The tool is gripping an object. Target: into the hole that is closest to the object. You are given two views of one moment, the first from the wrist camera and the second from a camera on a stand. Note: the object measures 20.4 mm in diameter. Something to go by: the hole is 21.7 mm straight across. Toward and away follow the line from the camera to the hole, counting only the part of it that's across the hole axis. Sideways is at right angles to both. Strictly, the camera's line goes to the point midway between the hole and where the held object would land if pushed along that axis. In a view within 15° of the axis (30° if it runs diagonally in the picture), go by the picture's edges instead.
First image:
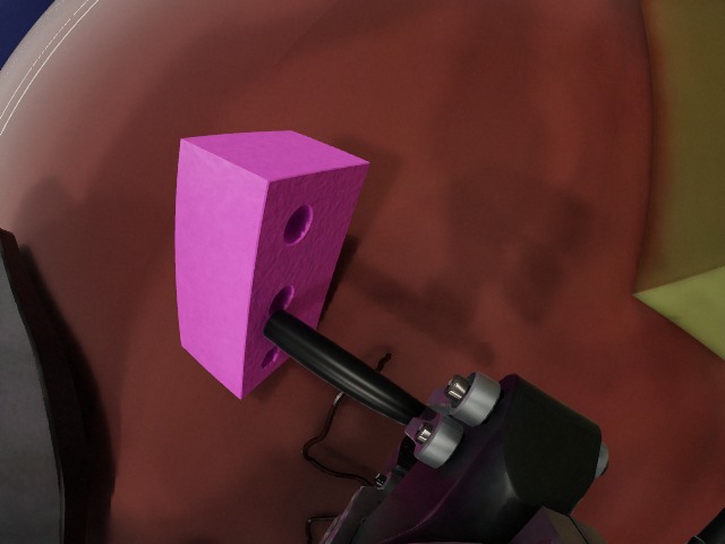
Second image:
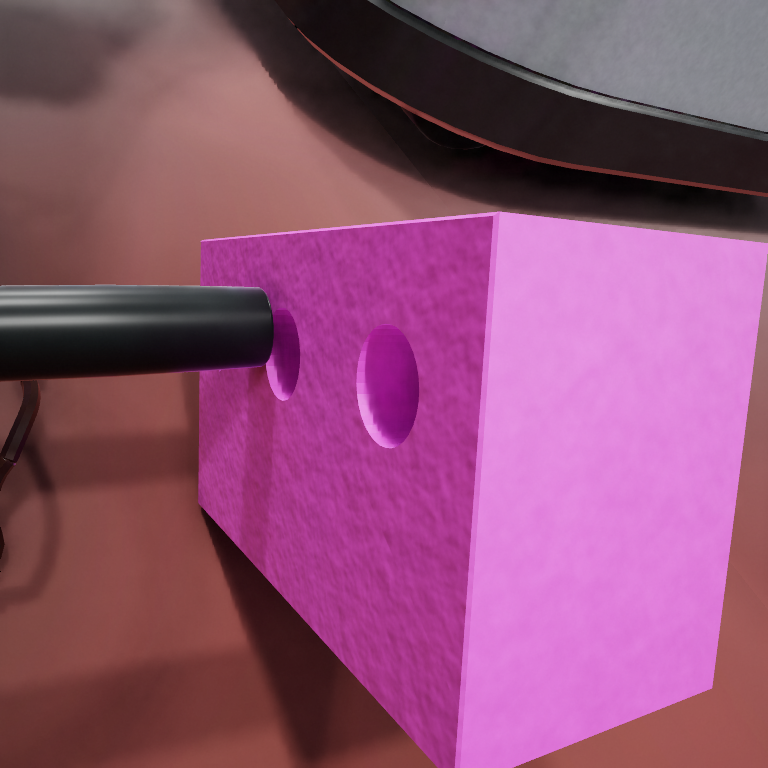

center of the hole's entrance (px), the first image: x=281, y=302
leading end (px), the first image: x=273, y=322
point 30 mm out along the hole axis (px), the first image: x=324, y=331
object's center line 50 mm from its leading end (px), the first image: x=346, y=372
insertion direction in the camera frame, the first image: [-0.84, -0.48, 0.25]
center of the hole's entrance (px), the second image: x=281, y=354
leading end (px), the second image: x=262, y=327
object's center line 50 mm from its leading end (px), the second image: x=36, y=333
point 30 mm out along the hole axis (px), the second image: x=149, y=355
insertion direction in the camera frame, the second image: [0.87, -0.03, 0.50]
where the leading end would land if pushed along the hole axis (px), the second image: x=264, y=327
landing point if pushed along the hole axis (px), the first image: x=272, y=321
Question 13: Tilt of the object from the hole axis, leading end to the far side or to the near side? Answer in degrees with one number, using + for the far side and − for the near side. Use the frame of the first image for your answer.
-3
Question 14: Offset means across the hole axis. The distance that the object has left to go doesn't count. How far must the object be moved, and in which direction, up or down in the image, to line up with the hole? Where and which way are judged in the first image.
11.9 mm up
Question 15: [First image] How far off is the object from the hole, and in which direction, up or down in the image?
11.9 mm down
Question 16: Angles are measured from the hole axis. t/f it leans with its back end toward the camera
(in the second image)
false
